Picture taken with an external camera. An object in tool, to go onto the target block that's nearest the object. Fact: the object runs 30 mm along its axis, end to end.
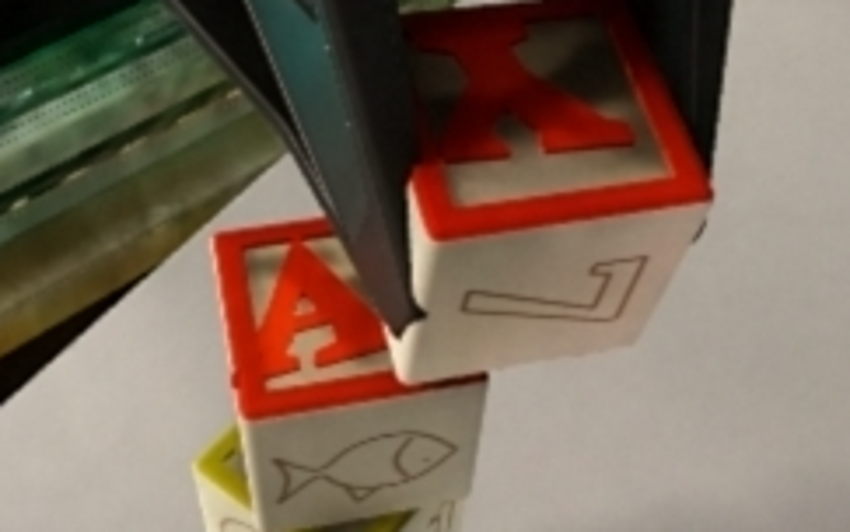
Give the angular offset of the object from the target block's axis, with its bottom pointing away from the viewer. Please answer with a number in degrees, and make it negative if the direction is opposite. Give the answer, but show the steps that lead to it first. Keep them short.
If it were straight, the object would be seen about 41° from end-on
It's seen about 35° from end-on
Its tail end leans 41 - 35 = 6° toward the viewer, so its bottom points away from the viewer
So: 6
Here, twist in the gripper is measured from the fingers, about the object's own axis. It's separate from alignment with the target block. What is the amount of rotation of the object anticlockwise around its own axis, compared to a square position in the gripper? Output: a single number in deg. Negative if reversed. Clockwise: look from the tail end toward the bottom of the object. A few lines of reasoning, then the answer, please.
Across its bottom, its midline runs from (370, 283) to (600, 247)
Square in the fingers, that would run from (375, 296) to (594, 235)
So it's rolled about 7° clockwise
So: -7
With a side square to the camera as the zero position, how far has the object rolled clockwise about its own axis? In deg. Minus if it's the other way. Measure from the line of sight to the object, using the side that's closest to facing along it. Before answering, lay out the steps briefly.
Across its bottom, its midline runs from (370, 283) to (600, 247)
Square to the camera, that would run from (372, 233) to (604, 297)
So it's rolled about 29° anticlockwise
So: -29
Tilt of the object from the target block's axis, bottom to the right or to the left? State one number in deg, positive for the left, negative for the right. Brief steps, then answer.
Bottom at (487, 265)
30 mm back along its center line: (533, 102)
If it were straight, that would be at (515, 78)
The difference has a component of 17.9 px to the right
At about 9.73 px/mm, that's 17.9 / 9.73 = 1.8 mm
Its tail end leans asin(1.8 / 30) = 3° that way, so its bottom points to the left
So: 3
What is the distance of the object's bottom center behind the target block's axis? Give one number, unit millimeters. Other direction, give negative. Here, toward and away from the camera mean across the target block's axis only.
5.6
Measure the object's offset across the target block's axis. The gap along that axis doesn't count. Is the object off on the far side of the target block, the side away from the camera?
Yes
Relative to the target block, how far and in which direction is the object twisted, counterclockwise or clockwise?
It's twisted 2° counterclockwise.
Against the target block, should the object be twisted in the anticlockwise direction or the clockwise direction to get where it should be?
clockwise
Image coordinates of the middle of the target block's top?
(343, 300)
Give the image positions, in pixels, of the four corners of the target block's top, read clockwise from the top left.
(206, 227), (435, 196), (494, 380), (236, 422)
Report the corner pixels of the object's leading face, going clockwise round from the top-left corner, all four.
(344, 186), (564, 156), (639, 348), (399, 390)
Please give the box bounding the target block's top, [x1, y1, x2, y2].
[206, 196, 494, 422]
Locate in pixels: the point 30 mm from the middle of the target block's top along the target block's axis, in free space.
(341, 118)
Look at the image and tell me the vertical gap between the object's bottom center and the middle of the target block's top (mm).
2.0
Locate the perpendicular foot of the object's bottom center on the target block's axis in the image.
(343, 289)
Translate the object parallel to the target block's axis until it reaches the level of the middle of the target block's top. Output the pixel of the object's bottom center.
(486, 275)
